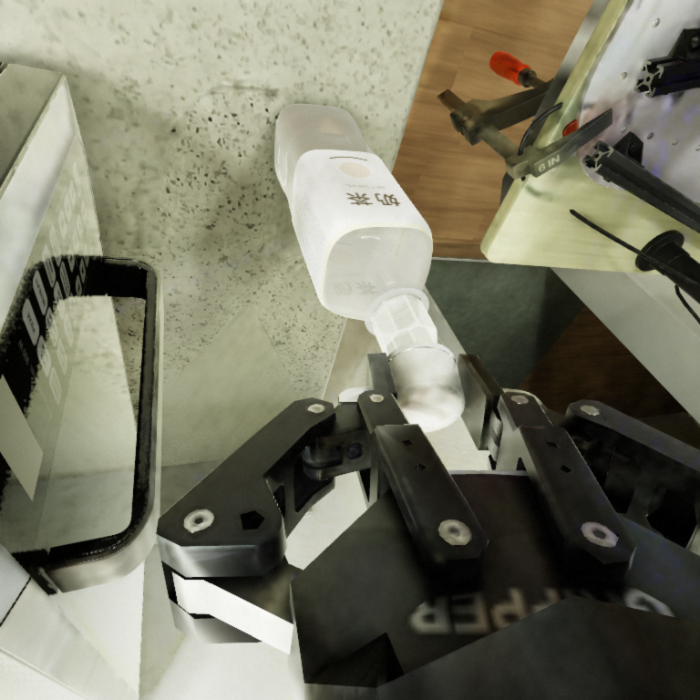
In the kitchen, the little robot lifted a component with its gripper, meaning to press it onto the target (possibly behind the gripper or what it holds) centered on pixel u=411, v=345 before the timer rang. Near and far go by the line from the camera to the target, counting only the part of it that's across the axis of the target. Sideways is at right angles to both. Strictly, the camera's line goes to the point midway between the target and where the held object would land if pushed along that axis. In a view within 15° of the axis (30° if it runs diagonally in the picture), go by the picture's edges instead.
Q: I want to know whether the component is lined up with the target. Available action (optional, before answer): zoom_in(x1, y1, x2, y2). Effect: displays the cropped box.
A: zoom_in(350, 300, 480, 430)
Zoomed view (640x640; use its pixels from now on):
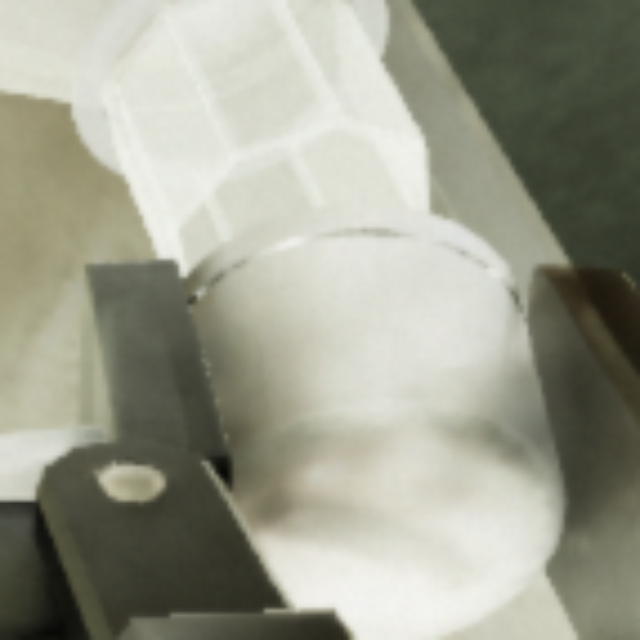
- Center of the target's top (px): (300, 222)
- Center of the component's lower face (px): (338, 332)
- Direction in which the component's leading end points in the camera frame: [0.00, -0.72, 0.70]
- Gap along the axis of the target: 13.9 mm

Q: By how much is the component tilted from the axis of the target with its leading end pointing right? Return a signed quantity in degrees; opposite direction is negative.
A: 13

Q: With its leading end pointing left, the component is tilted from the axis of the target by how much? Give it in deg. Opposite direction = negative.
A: -13

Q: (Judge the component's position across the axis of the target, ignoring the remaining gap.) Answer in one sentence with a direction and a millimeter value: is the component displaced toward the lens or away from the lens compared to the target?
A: It is displaced 2.4 mm toward the lens.

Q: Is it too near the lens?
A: Yes

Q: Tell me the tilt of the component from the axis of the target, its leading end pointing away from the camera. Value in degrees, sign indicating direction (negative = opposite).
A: 9
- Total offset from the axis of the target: 2.7 mm
